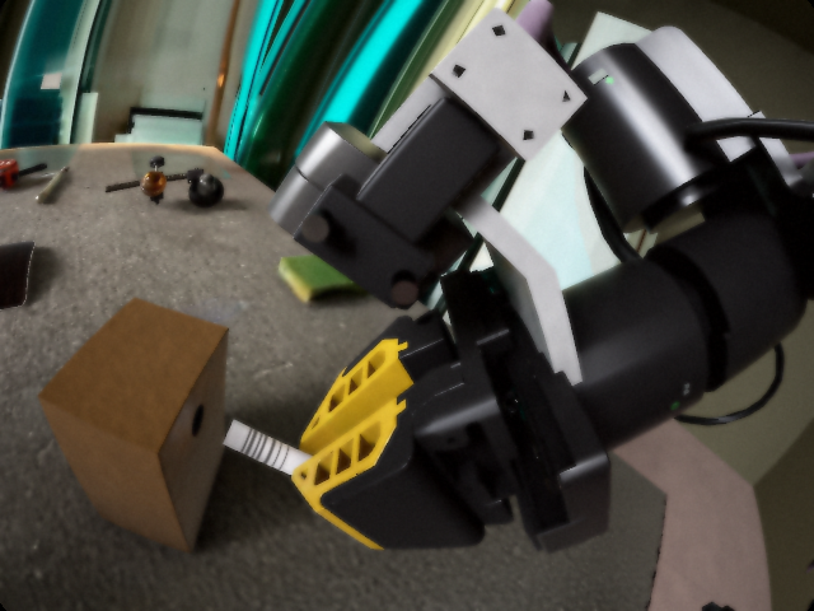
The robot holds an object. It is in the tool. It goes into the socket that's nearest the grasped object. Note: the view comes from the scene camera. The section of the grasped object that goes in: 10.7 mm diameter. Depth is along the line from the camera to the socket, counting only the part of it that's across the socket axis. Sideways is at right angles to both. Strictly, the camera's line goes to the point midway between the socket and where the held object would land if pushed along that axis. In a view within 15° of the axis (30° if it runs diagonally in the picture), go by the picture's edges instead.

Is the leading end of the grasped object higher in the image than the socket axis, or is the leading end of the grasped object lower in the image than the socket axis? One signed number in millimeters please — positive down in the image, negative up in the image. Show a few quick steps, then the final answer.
Leading end at (228, 431), socket at (197, 420)
Gap along the axis ≈ 13.0 mm
Pushed straight in, it lands at (197, 421)
Its miss has a component of 1.3 px down in the image
Scale that way ≈ 2.49 px/mm
Offset = 1.3 / 2.49 = 0.5 mm
Answer: 0.5
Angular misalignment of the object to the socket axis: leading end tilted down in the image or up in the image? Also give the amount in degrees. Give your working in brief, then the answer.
Leading end at (228, 431)
20 mm back along its center line: (274, 453)
If it were straight, that would be at (277, 444)
The difference has a component of 9.2 px down in the image
At about 2.47 px/mm, that's 9.2 / 2.47 = 3.7 mm
Its rear end leans asin(3.7 / 20) = 11° that way, so its leading end points up in the image
Answer: Up, 11 degrees
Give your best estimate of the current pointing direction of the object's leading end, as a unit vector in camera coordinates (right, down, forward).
[-0.83, -0.48, -0.28]
